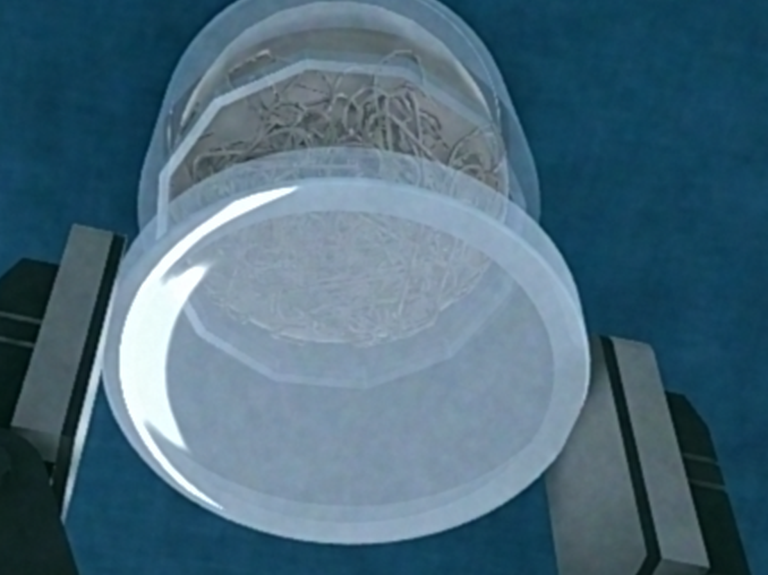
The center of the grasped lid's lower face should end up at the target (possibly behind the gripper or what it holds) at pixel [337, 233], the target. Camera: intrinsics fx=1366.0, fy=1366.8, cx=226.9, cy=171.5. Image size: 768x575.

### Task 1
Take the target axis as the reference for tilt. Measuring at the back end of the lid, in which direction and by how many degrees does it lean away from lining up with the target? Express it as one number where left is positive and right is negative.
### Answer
+2°
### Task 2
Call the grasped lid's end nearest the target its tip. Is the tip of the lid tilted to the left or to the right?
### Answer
The tip is tilted to the right.
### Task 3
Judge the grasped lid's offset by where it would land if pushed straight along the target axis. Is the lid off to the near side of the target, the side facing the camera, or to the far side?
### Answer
far
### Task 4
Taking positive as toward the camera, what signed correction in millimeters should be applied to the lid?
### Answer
+2.6 mm
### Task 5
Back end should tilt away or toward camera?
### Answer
toward
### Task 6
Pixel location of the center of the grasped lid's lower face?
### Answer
(341, 343)
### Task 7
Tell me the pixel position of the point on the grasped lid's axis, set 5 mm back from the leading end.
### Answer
(341, 370)
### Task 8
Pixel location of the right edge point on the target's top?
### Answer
(526, 228)
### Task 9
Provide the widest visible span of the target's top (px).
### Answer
370 px
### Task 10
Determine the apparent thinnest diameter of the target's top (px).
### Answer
327 px
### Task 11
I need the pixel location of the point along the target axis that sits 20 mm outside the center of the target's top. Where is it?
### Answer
(339, 303)
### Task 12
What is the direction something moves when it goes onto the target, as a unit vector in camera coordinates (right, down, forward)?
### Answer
[0.06, -0.42, 0.91]
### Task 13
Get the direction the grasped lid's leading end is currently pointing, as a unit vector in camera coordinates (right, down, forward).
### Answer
[0.08, -0.56, 0.82]
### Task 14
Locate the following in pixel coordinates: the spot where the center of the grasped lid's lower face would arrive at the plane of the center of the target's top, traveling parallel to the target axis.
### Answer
(338, 249)
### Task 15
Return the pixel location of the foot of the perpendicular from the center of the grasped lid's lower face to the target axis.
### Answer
(340, 326)
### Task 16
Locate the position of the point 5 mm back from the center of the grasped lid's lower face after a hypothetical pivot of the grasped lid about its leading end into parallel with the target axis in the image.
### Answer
(342, 365)
